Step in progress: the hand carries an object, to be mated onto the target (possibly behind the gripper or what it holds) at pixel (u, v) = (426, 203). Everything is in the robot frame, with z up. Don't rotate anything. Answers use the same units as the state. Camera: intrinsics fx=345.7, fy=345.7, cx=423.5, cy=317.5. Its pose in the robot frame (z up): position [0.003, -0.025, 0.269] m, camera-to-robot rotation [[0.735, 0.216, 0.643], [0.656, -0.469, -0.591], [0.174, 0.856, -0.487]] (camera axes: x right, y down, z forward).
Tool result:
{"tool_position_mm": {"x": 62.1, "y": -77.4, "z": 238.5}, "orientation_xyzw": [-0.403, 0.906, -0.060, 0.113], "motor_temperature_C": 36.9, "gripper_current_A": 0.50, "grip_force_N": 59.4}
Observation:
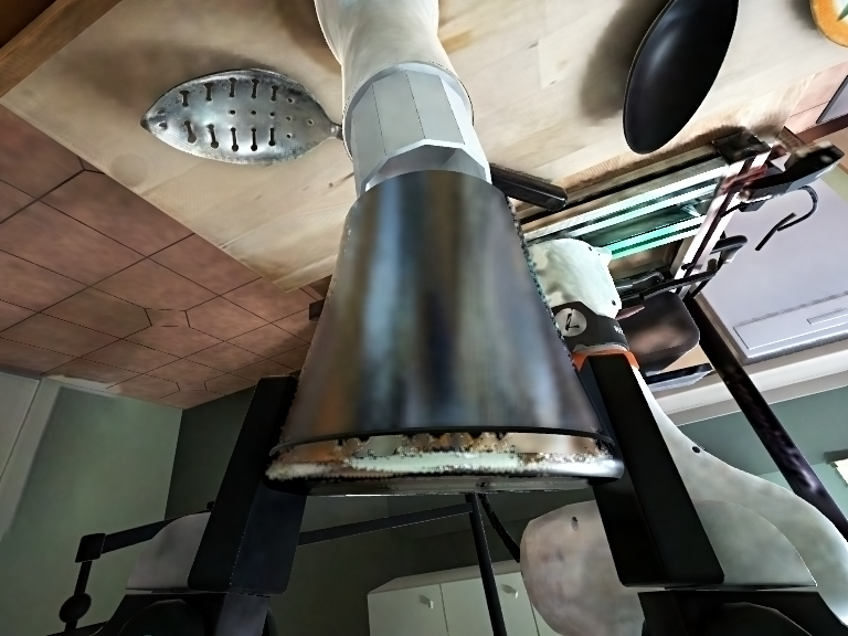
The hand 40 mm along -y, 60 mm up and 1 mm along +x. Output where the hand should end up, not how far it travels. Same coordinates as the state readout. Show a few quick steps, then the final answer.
Now at {"x": 62.1, "y": -77.4, "z": 238.5}
Move by {"x": 1.0, "y": -40.0, "z": 60.0}
x: 62.1 + 1.0 = 63.1
y: -77.4 - 40.0 = -117.4
z: 238.5 + 60.0 = 298.5
=> {"x": 63.1, "y": -117.4, "z": 298.5}

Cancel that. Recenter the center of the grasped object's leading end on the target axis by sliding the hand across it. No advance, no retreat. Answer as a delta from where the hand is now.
{"x": 3.1, "y": -0.5, "z": 0.0}
